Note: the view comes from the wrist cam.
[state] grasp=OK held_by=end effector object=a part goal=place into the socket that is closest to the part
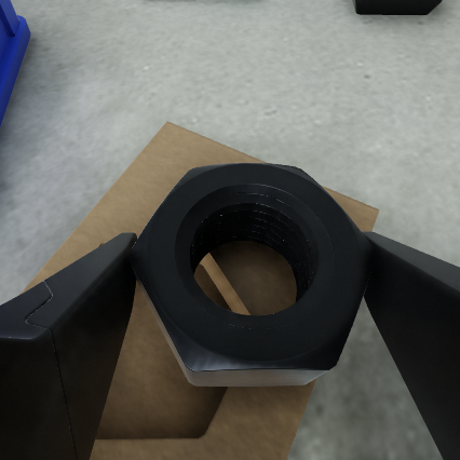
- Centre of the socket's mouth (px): (146, 326)
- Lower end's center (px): (242, 290)
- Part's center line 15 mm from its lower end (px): (247, 271)
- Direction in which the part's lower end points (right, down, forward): [0.00, 0.53, 0.85]
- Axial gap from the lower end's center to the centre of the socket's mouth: 1.7 mm
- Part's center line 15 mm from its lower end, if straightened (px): (247, 269)
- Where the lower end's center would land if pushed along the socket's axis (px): (242, 292)
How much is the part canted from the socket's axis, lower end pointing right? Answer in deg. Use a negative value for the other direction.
0
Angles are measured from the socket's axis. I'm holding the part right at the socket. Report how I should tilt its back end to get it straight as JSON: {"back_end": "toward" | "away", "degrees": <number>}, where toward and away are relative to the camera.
{"back_end": "away", "degrees": 2}
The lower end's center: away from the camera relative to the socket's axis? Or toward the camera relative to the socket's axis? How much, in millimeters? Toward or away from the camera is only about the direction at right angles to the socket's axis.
9.2 mm away
